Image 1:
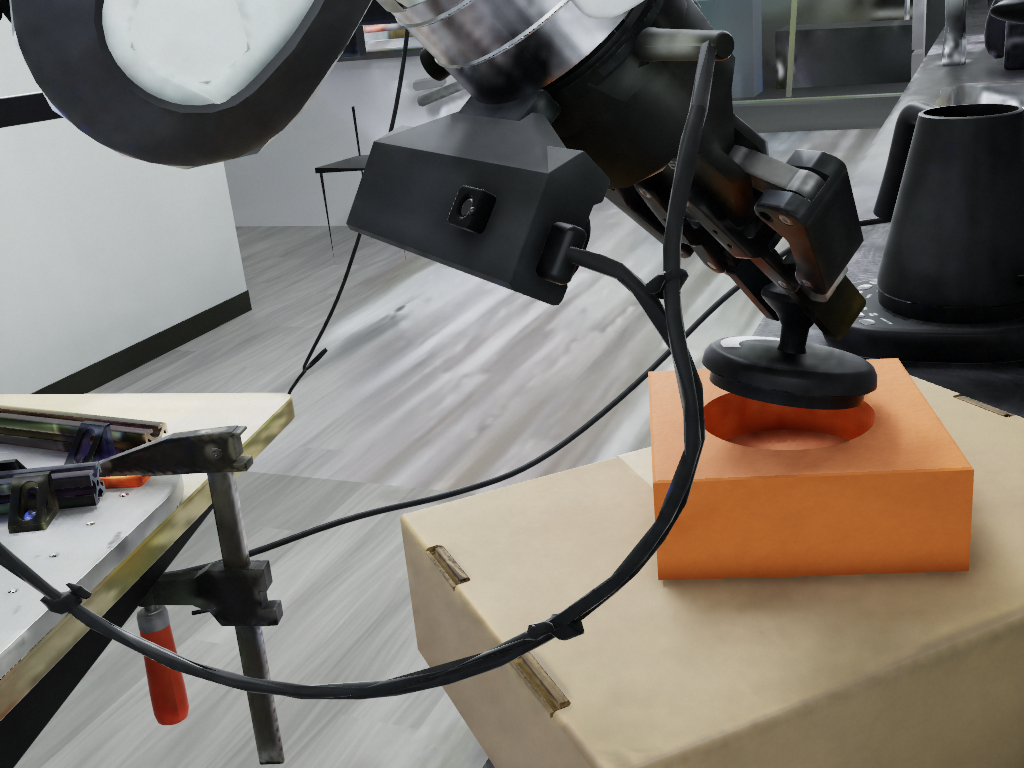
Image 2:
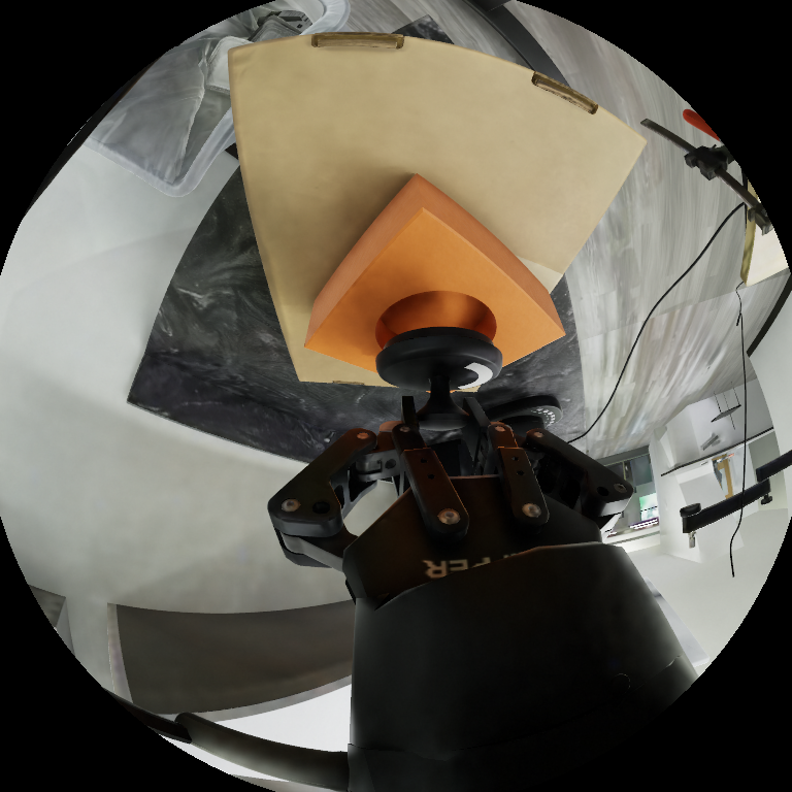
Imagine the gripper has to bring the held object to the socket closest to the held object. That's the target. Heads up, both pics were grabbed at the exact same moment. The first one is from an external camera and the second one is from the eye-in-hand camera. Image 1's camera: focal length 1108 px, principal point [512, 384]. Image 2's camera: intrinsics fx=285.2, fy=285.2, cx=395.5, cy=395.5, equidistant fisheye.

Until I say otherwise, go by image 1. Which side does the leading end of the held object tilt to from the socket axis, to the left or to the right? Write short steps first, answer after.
Leading end at [785, 388]
30 mm back along its center line: [796, 322]
If it were straight, that would be at [784, 324]
The difference has a component of 11.5 px to the right
At about 2.36 px/mm, that's 11.5 / 2.36 = 4.9 mm
Its rear end leans asin(4.9 / 30) = 9° that way, so its leading end points to the left
So: left

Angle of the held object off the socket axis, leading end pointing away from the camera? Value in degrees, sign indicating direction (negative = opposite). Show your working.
Leading end at [785, 388]
30 mm back along its center line: [796, 322]
If it were straight, that would be at [784, 324]
The difference has a component of 3.0 px further from the camera
At about 0.7 px/mm, that's 3.0 / 0.7 = 4.3 mm
Its rear end leans asin(4.3 / 30) = 8° that way, so its leading end points nearer to the camera
So: -8

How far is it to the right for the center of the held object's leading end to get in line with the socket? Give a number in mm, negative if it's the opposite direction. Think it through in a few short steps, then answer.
Leading end at [785, 388], socket at [785, 415]
Gap along the axis ≈ 12.4 mm
Pushed straight in, it lands at [785, 414]
Its miss has a component of 0.1 px to the left
Scale that way ≈ 2.3 px/mm
Offset = 0.1 / 2.3 = 0.0 mm
So: 0.0

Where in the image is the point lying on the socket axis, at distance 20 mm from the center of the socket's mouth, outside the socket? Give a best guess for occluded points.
[785, 373]

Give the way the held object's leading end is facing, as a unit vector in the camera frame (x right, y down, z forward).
[-0.10, 0.97, 0.24]

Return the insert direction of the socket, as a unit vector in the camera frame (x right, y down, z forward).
[0.09, 0.93, 0.34]

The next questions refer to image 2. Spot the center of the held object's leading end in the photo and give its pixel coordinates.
[438, 351]

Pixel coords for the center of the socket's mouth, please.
[436, 335]

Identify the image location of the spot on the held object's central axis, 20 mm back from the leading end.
[439, 383]

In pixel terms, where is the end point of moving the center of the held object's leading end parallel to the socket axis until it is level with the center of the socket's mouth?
[437, 335]

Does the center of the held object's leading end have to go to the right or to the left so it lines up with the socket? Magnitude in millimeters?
left, 0.5 mm
